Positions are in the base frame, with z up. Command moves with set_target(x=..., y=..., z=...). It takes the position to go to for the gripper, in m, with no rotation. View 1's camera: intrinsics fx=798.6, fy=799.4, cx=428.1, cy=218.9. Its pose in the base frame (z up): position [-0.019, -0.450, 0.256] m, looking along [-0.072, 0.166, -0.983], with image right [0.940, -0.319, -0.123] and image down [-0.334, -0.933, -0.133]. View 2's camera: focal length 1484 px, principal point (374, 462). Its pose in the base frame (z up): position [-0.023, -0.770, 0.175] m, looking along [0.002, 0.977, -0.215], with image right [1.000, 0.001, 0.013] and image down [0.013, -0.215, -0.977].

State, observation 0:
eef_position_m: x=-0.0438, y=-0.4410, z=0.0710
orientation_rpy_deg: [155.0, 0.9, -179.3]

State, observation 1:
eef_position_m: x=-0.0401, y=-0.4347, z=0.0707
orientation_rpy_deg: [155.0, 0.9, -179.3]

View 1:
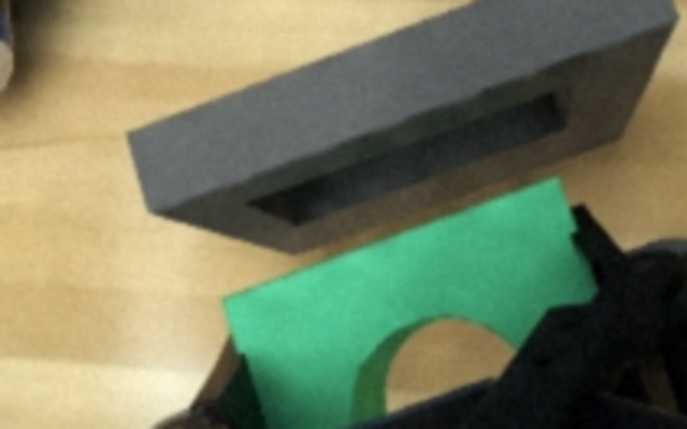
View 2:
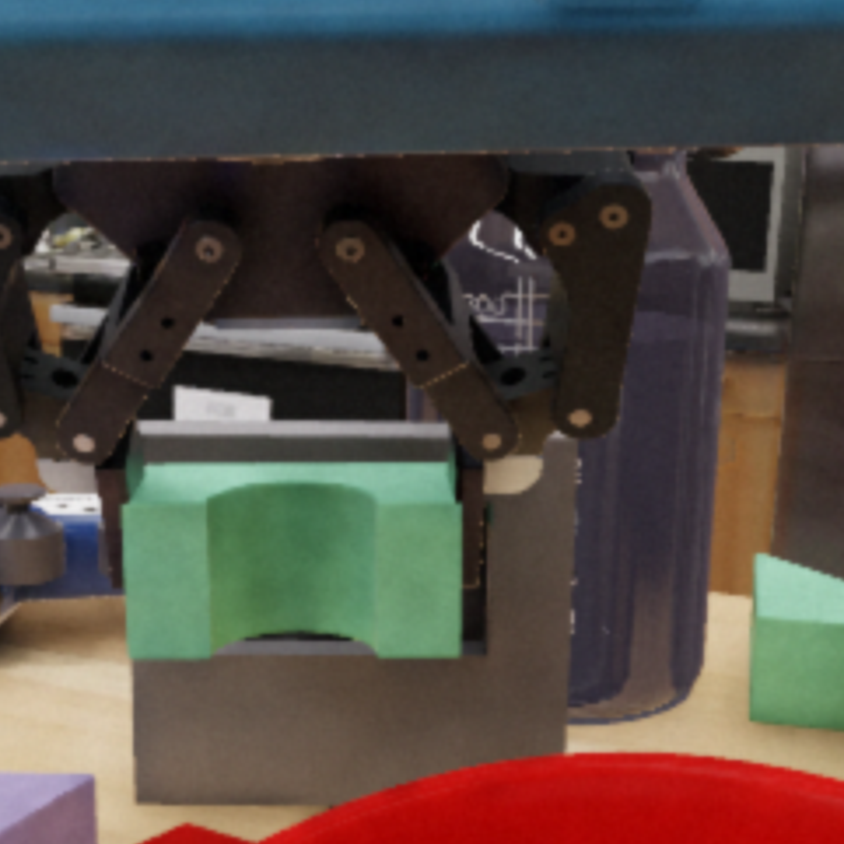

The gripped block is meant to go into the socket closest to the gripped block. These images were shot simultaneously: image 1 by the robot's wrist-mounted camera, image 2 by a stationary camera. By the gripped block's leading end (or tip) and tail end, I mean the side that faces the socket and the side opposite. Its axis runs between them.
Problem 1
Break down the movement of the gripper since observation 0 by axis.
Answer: x=0.0037, y=0.0063, z=-0.0003
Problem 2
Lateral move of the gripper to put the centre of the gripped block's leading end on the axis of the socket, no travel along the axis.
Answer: set_target(x=-0.0312, y=-0.4347, z=0.0539)
